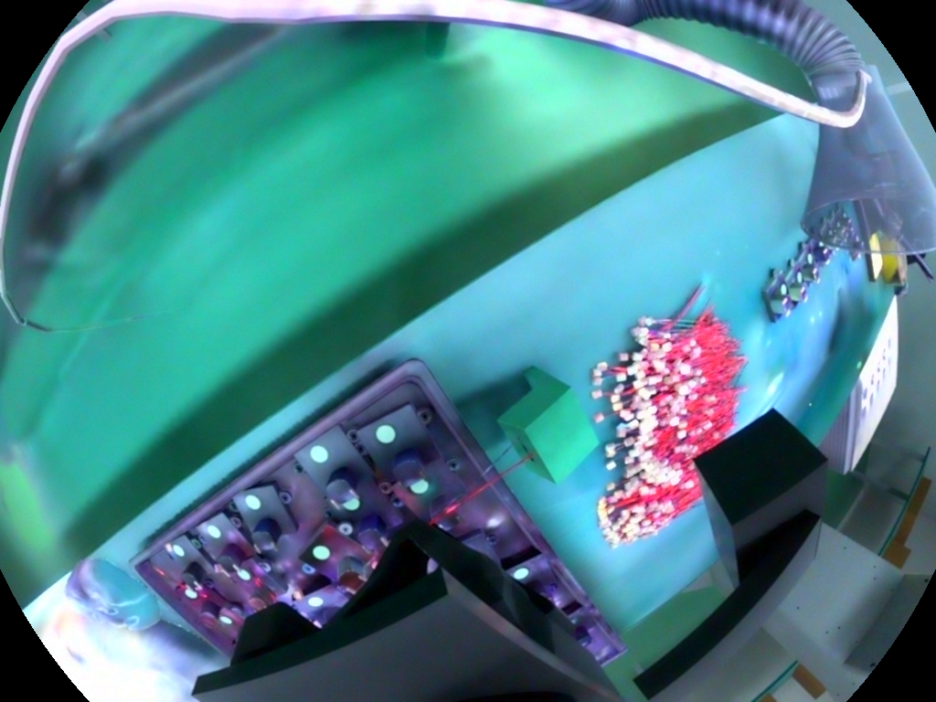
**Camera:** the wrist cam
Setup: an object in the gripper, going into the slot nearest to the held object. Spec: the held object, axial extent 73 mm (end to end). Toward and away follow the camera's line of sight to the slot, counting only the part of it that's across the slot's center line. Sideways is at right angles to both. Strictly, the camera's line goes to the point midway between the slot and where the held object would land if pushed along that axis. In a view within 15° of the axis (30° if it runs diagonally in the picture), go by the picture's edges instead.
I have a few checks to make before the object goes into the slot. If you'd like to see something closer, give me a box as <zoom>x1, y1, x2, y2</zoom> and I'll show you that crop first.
<zoom>450, 400, 590, 540</zoom>
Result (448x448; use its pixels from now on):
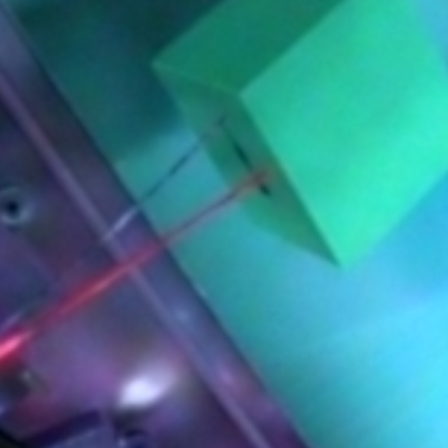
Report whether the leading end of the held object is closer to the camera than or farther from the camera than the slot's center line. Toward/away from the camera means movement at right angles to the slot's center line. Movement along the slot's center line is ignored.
closer
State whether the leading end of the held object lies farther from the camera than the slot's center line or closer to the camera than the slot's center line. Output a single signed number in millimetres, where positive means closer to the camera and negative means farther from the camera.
8.4
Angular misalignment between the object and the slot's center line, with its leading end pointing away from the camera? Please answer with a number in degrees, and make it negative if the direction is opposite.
-9
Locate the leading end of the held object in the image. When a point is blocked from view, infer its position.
(247, 145)
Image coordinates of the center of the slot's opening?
(245, 160)
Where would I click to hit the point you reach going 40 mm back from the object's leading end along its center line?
(19, 324)
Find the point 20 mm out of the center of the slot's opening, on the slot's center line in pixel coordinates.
(143, 249)
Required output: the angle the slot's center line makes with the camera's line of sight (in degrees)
73°
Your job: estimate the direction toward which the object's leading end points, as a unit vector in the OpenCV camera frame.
[0.79, -0.59, 0.18]
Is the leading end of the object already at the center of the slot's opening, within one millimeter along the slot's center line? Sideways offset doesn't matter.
yes
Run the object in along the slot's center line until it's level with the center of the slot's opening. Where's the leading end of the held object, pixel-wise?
(251, 141)
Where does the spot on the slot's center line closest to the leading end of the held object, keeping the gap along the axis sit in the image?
(242, 164)
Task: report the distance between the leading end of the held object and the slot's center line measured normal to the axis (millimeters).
8.5 mm
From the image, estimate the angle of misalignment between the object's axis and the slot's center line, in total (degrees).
9°
